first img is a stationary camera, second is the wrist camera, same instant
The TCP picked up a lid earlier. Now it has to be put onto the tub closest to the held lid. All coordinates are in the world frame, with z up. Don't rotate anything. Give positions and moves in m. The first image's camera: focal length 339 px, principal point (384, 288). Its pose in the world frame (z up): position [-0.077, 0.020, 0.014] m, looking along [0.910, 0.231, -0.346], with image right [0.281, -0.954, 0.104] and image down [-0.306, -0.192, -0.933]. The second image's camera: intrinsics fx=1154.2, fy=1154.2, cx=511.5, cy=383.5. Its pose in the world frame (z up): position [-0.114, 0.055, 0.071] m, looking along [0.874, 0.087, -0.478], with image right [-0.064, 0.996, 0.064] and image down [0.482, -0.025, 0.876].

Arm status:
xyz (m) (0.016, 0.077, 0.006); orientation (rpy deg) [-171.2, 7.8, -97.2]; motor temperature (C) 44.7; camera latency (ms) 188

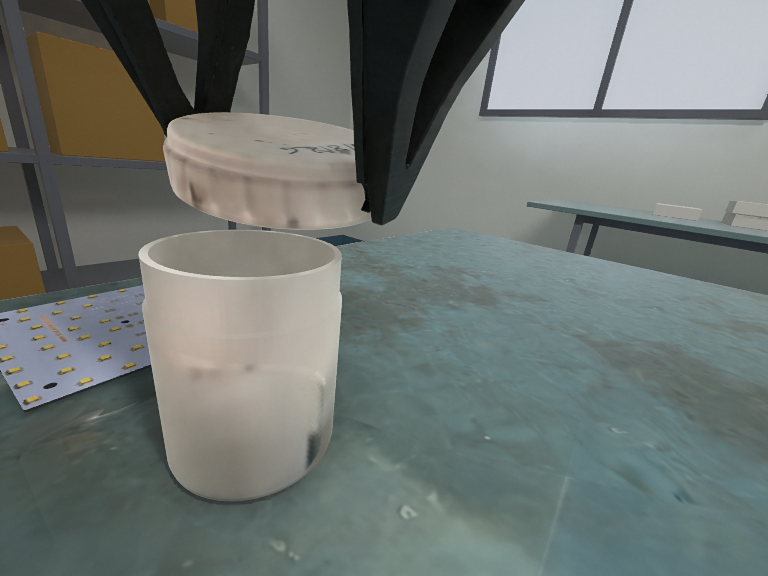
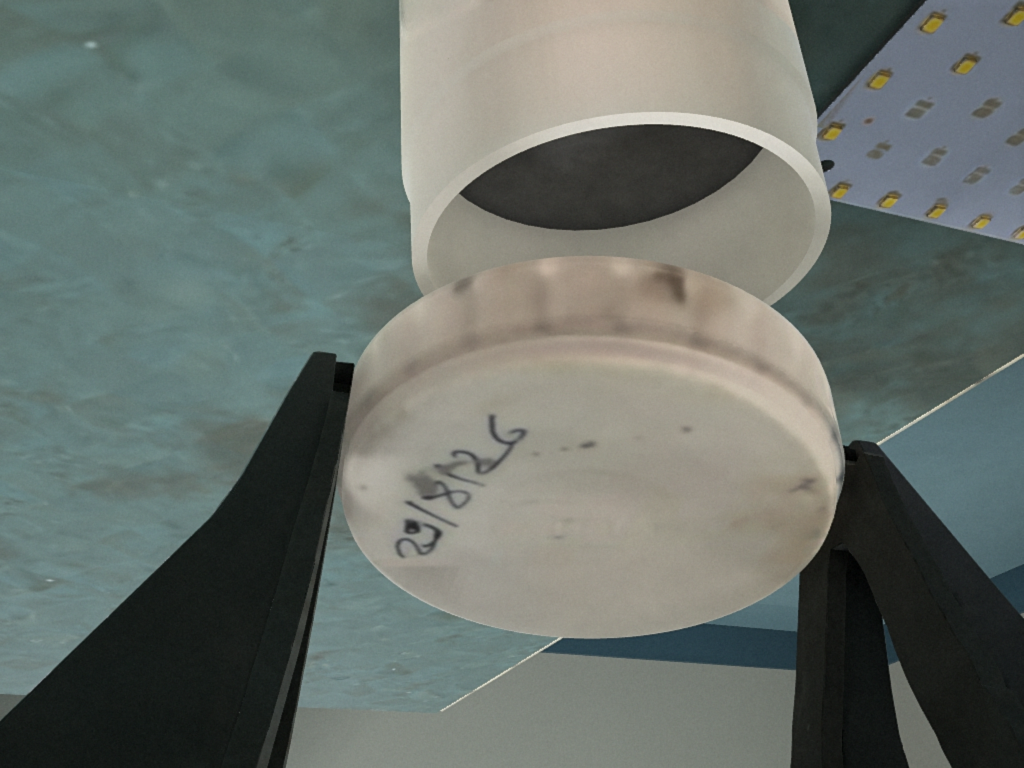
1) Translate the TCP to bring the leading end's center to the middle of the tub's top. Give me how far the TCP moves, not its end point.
(-0.014, 0.004, -0.017)
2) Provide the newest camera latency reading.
188 ms
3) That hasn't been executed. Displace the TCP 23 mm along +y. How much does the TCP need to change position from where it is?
(0.000, 0.023, 0.000)
